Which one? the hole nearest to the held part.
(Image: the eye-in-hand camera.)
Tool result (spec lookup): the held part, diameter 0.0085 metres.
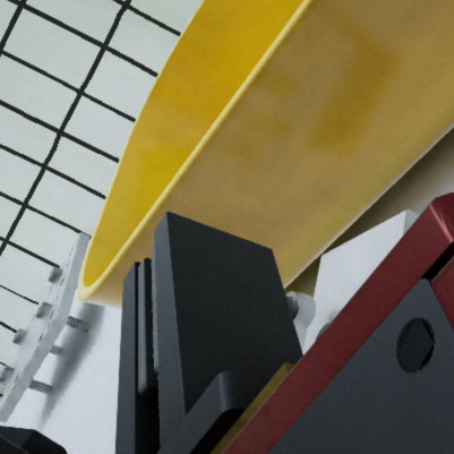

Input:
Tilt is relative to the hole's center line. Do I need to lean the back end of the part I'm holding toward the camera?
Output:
No.
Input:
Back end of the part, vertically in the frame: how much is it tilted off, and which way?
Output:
6°, down
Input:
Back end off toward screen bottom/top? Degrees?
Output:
Toward screen bottom, 6°
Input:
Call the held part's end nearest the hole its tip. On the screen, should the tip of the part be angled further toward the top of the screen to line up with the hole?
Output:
No
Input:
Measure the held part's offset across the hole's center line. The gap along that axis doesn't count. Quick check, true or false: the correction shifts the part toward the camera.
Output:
True
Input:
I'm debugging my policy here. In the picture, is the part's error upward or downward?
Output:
Upward
